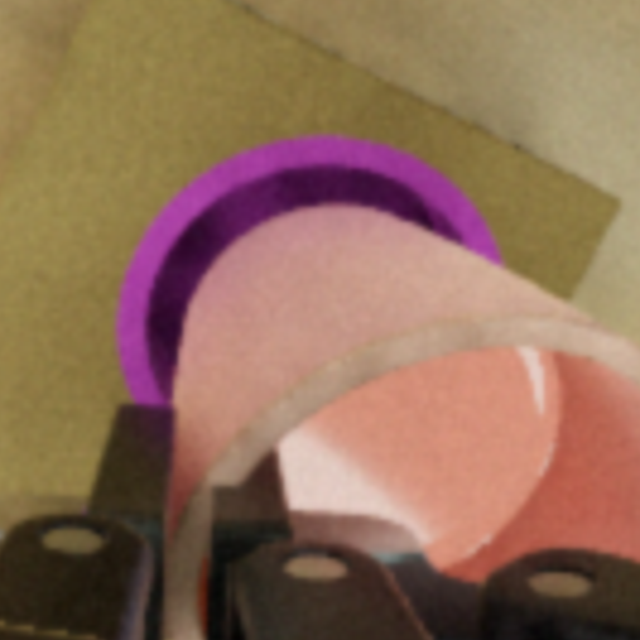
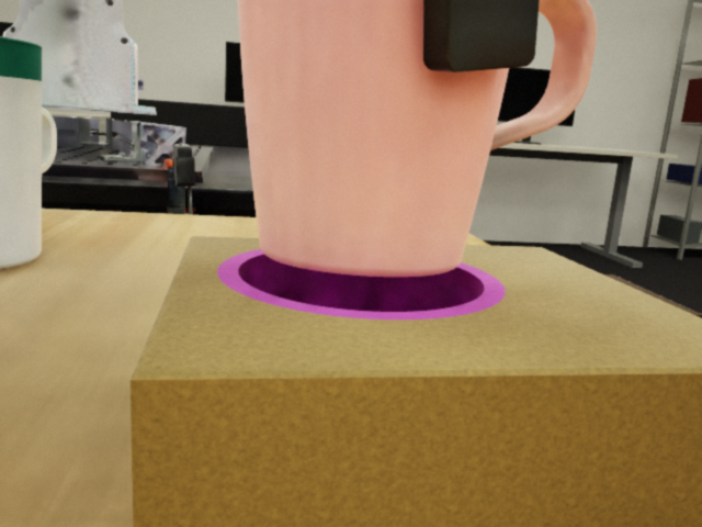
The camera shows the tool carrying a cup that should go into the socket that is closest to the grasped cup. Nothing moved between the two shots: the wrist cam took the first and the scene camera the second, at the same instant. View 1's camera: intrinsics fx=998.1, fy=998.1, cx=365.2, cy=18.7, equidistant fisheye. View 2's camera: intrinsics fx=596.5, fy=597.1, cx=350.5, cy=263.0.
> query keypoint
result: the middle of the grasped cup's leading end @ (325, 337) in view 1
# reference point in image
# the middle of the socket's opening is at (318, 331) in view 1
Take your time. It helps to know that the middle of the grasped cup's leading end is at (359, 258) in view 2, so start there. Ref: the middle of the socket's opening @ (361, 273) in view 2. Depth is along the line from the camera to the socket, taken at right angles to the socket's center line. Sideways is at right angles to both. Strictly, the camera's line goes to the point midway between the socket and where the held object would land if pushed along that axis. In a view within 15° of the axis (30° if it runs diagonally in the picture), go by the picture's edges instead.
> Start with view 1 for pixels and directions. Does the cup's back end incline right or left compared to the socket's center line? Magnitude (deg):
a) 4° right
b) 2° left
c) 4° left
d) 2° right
d

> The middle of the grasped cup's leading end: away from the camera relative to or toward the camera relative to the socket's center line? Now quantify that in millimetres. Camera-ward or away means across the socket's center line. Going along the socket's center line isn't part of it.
0 mm

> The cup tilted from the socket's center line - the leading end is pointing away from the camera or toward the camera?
toward

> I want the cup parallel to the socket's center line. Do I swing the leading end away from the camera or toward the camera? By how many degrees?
away, 3°
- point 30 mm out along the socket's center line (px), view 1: (355, 409)
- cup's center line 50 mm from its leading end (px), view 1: (417, 501)
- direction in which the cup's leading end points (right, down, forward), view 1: [-0.26, -0.11, 0.96]
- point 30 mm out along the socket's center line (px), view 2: (370, 146)
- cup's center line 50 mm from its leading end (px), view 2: (375, 38)
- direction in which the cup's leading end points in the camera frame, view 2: [-0.07, 0.98, 0.17]
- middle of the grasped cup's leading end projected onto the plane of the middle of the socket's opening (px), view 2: (358, 273)
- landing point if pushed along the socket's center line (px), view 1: (321, 328)
